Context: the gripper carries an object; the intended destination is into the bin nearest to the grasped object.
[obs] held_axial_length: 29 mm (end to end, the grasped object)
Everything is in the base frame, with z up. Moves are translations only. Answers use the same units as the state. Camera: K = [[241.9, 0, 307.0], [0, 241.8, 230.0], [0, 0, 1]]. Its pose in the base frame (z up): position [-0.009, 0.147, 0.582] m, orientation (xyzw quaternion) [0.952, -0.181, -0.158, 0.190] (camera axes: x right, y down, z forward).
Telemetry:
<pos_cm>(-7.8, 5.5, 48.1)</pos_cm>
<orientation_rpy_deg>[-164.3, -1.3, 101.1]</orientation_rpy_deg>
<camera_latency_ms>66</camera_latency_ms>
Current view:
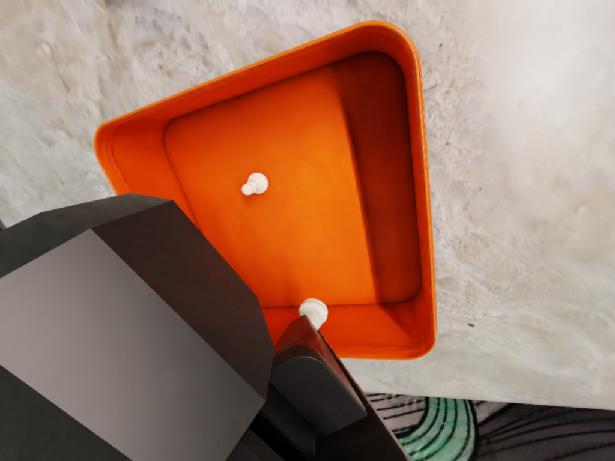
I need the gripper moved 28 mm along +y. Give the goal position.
(-7.8, 8.3, 48.1)
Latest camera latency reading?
66 ms
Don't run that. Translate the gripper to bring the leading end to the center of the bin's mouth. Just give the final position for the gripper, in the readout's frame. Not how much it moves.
(-9.1, 10.2, 48.0)
